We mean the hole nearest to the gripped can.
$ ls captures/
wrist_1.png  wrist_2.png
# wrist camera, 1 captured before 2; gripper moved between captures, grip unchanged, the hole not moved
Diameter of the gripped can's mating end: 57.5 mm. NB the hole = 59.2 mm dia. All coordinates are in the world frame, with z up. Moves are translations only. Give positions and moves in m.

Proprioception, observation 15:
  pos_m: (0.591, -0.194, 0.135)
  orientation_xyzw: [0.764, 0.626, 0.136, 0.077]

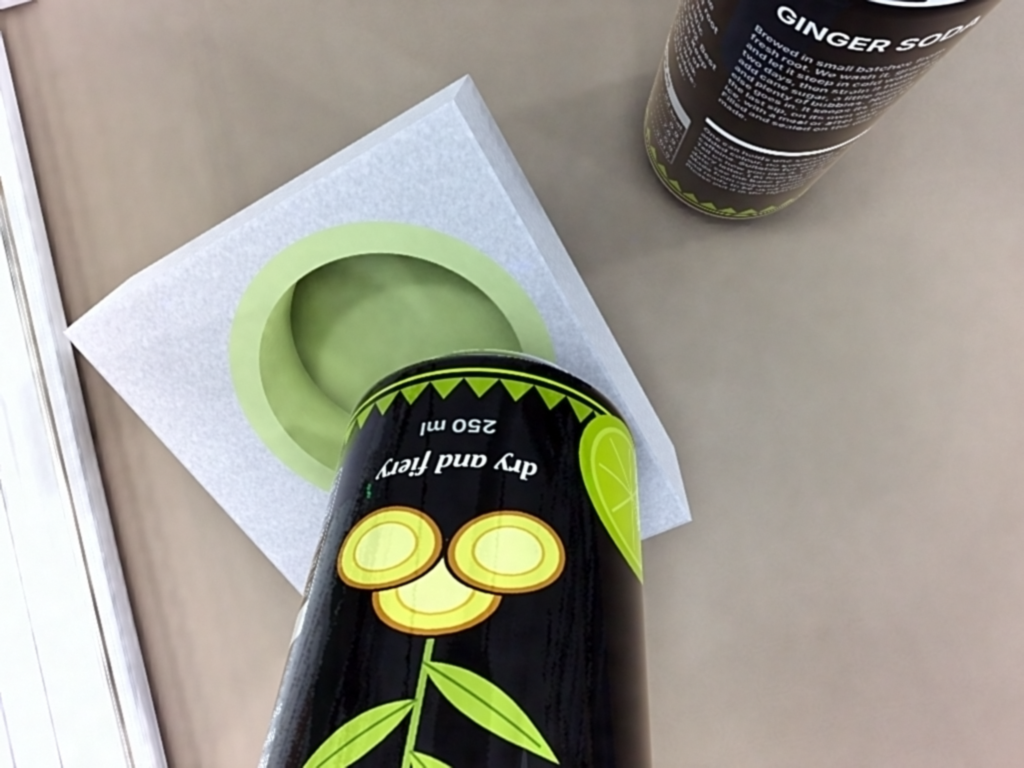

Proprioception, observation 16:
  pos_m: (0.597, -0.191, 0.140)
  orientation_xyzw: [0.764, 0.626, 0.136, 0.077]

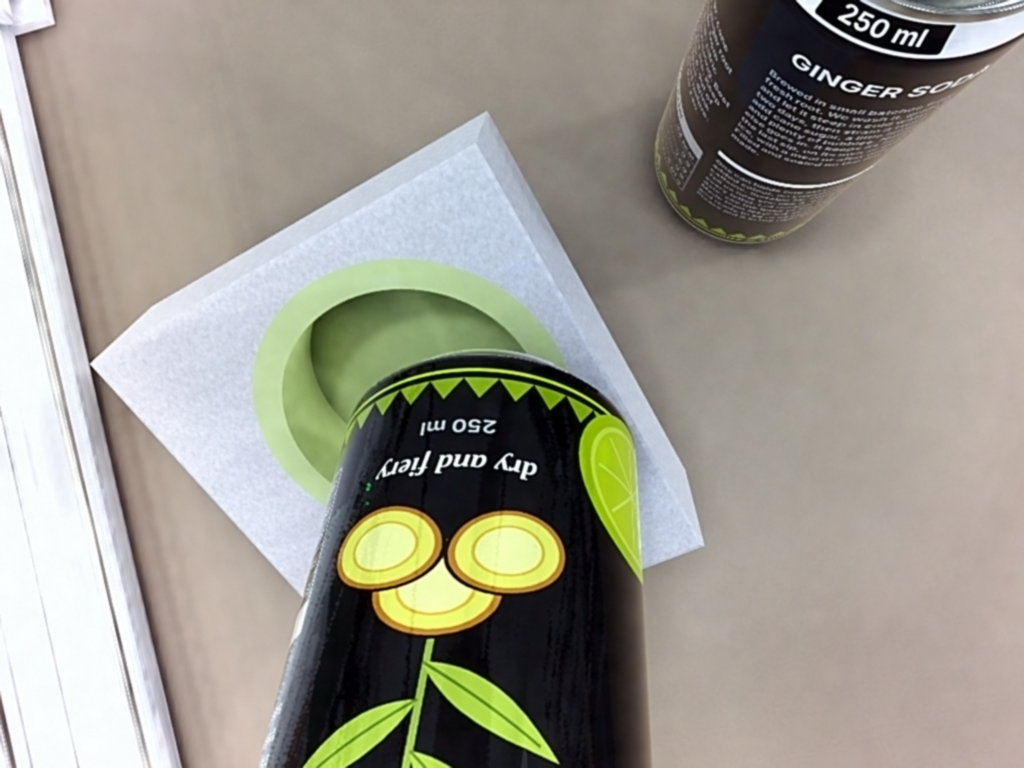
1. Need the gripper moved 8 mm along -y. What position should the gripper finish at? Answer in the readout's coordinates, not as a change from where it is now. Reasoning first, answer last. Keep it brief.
Now at (0.597, -0.191, 0.140)
Move by (0.000, -0.008, 0.000)
x: 0.597 + 0.000 = 0.597
y: -0.191 - 0.008 = -0.199
z: 0.140 + 0.000 = 0.140
Answer: (0.597, -0.199, 0.140)

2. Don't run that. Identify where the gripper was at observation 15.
(0.591, -0.194, 0.135)
